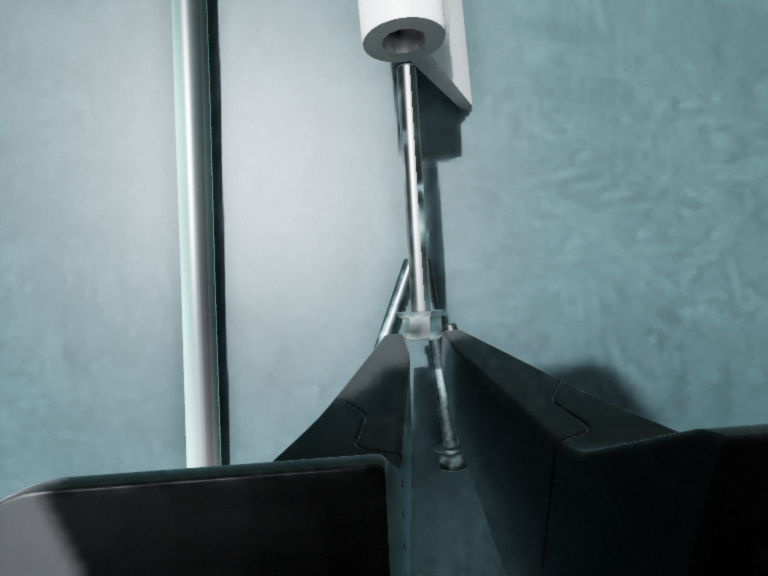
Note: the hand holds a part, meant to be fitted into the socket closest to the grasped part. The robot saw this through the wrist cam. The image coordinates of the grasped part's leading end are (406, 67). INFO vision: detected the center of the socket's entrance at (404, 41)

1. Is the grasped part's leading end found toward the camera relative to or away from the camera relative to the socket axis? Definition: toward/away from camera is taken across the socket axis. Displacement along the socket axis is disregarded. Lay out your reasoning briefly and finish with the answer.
Leading end at (406, 67), socket at (404, 41)
Gap along the axis ≈ 4.0 mm
Pushed straight in, it lands at (404, 49)
Its miss has a component of 7.7 px away from the camera
Scale that way ≈ 2.39 px/mm
Offset = 7.7 / 2.39 = 3.2 mm
So: Away

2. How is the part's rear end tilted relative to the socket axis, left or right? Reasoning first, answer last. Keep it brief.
Leading end at (406, 67)
50 mm back along its center line: (419, 291)
If it were straight, that would be at (427, 290)
The difference has a component of 7.1 px left
At about 4.57 px/mm, that's 7.1 / 4.57 = 1.6 mm
Its rear end leans asin(1.6 / 50) = 2° that way, so its leading end points right
So: Left
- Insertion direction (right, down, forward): [-0.09, -1.00, 0.03]
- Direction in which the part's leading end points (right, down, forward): [-0.06, -1.00, 0.03]
